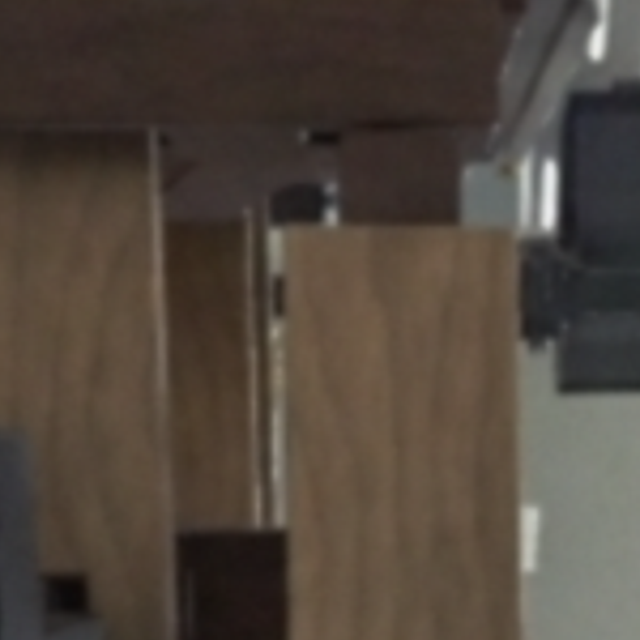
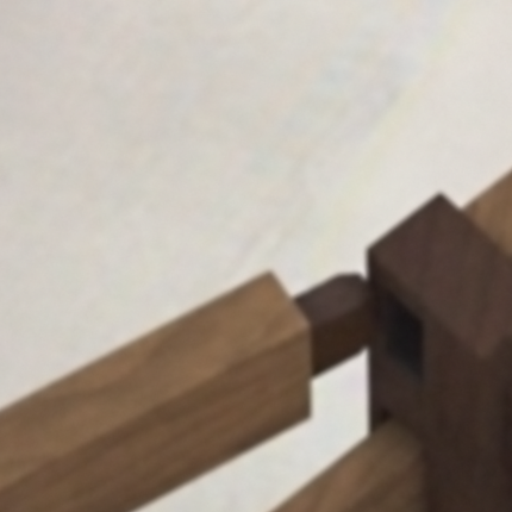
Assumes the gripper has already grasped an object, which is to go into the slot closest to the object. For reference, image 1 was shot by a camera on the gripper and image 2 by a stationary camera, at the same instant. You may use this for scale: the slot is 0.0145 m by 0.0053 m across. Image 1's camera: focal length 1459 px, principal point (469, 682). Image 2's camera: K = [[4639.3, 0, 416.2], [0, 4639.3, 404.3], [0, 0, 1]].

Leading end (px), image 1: (397, 135)
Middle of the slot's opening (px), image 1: (378, 139)
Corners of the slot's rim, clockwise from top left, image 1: (305, 132), (452, 133), (449, 145), (307, 144)
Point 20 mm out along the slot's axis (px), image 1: (382, 342)
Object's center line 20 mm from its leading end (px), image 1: (401, 340)
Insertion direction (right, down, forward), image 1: [-0.01, -0.99, -0.16]
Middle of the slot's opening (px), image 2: (404, 338)
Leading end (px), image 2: (368, 304)
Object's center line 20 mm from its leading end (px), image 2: (220, 382)
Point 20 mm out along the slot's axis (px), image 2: (275, 438)
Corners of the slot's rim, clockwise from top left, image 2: (387, 291), (421, 323), (420, 385), (387, 353)
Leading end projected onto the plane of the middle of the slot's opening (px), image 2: (372, 300)
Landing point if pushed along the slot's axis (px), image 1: (397, 127)
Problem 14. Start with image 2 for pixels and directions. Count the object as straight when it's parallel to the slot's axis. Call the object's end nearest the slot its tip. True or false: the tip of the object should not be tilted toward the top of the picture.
False
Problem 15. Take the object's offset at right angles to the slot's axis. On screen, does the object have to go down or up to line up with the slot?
Down
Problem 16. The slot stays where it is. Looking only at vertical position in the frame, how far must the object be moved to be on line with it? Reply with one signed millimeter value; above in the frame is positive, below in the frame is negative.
-5.7 mm
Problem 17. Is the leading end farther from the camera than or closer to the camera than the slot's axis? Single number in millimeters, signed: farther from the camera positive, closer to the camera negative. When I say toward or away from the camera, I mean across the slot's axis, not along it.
0.5
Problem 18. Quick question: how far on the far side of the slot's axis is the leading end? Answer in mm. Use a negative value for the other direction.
0.5
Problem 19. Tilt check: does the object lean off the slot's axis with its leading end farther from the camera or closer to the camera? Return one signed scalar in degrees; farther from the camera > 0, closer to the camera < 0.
-4
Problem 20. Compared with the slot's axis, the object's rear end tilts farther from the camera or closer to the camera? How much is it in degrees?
4 degrees farther
